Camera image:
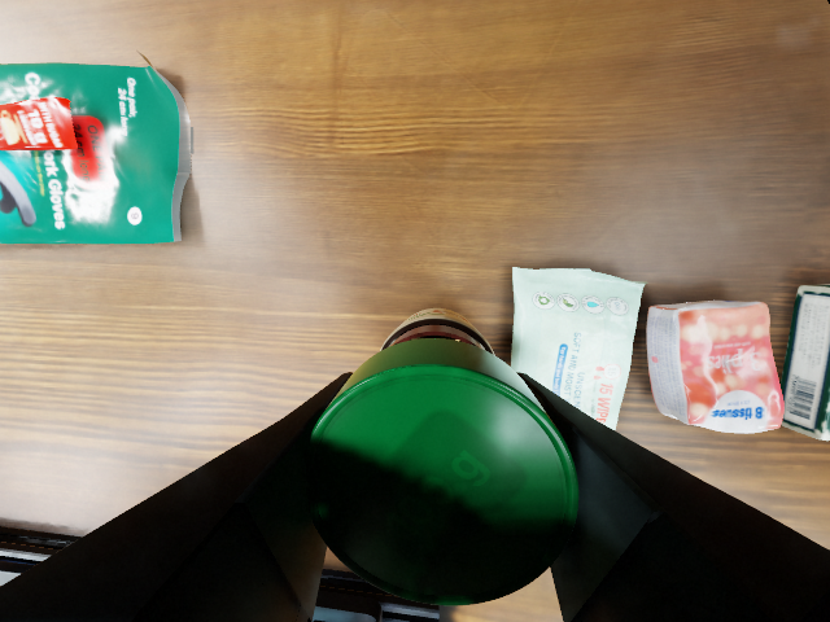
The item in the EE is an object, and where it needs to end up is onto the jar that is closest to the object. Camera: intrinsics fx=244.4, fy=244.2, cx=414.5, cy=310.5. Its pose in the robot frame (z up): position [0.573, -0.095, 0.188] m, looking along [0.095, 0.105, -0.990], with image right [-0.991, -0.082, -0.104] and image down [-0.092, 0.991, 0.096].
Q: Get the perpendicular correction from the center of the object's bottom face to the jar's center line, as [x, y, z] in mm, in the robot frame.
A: [0.7, -0.2, 0.0]

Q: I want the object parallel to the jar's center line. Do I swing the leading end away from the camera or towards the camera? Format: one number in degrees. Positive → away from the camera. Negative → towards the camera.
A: 4

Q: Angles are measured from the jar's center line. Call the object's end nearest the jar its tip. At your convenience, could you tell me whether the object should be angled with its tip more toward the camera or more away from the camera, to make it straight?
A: Away

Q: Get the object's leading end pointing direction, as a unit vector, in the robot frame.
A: [0.01, -0.06, -1.00]

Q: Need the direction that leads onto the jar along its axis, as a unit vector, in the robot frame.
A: [0.00, 0.00, -1.00]

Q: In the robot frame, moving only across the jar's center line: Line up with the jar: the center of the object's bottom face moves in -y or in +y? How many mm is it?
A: -y, 0.2 mm

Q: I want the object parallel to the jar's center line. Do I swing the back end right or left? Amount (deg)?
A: Left, 1°

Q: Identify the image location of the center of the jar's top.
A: (434, 397)

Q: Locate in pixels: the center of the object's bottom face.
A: (434, 439)

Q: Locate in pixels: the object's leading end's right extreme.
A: (543, 448)

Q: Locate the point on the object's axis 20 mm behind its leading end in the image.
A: (433, 495)

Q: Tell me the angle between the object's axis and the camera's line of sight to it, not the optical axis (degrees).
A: 37°

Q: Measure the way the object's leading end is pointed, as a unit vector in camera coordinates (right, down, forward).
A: [0.10, -0.16, 0.98]

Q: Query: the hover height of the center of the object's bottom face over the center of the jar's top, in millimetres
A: 29.5 mm

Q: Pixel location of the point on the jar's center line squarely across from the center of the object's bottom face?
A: (432, 438)

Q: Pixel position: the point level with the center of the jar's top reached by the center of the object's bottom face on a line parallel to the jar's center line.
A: (436, 397)

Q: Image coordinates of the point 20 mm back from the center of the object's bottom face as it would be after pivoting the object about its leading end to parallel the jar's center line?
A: (432, 490)

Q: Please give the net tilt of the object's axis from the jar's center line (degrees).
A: 4°
